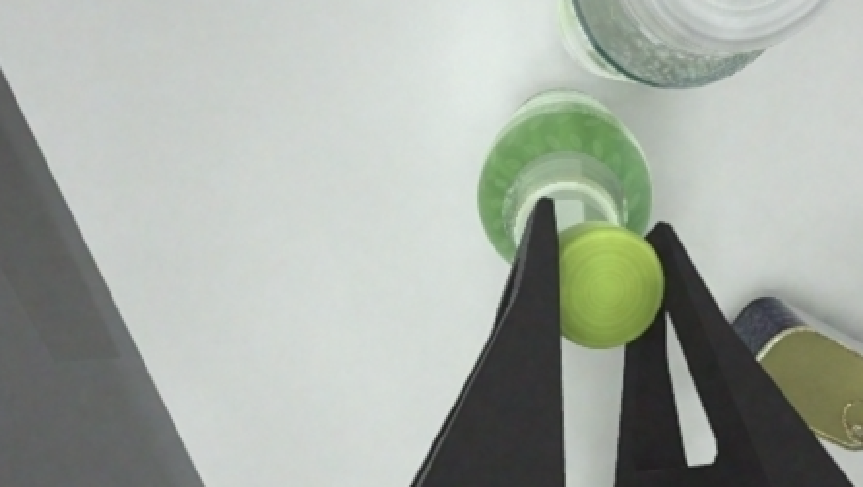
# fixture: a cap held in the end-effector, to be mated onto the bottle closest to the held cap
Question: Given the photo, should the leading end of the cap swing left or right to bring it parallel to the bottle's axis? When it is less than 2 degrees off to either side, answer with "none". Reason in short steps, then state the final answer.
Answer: Leading end at (593, 280)
10 mm back along its center line: (604, 289)
If it were straight, that would be at (596, 297)
The difference has a component of 9.6 px right
At about 4.27 px/mm, that's 9.6 / 4.27 = 2.2 mm
Its back end leans asin(2.2 / 10) = 13° that way, so its leading end points left
=> Right
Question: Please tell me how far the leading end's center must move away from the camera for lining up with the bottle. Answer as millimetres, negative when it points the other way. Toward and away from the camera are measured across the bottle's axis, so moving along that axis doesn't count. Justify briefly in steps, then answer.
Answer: Leading end at (593, 280), bottle at (567, 246)
Gap along the axis ≈ 10.2 mm
Pushed straight on, it lands at (590, 265)
Its miss has a component of 21.9 px away from the camera
Scale that way ≈ 3.45 px/mm
Offset = 21.9 / 3.45 = 6.3 mm
=> -6.3
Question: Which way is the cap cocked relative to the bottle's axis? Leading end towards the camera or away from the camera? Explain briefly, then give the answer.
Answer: Leading end at (593, 280)
10 mm back along its center line: (604, 289)
If it were straight, that would be at (596, 297)
The difference has a component of 6.6 px towards the camera
At about 3.82 px/mm, that's 6.6 / 3.82 = 1.7 mm
Its back end leans asin(1.7 / 10) = 10° that way, so its leading end points away from the camera
=> Away
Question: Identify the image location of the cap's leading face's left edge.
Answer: (534, 292)
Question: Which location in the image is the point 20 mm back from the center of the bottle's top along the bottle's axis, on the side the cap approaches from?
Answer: (569, 276)
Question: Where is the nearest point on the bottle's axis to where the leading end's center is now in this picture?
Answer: (568, 260)
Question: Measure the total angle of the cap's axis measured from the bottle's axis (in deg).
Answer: 16 degrees
